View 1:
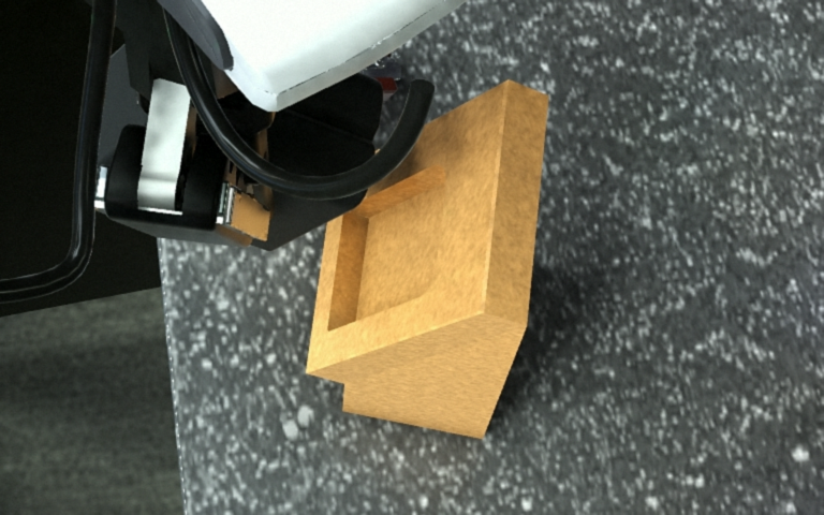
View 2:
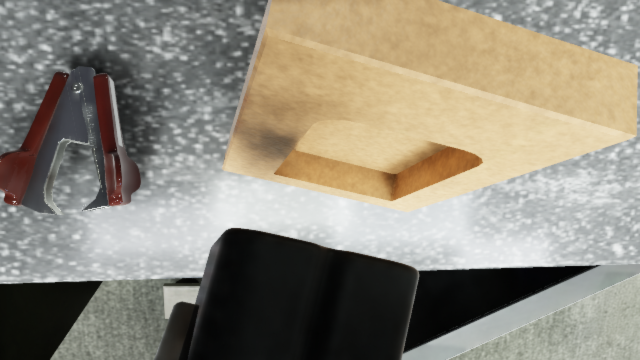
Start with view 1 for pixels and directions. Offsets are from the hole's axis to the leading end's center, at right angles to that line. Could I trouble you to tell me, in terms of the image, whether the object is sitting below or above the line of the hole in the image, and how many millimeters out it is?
Above, 18.4 mm
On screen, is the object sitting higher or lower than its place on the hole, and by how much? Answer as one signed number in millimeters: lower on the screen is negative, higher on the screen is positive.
+18.4 mm
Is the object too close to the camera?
Yes.
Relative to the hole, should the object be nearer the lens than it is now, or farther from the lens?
Farther
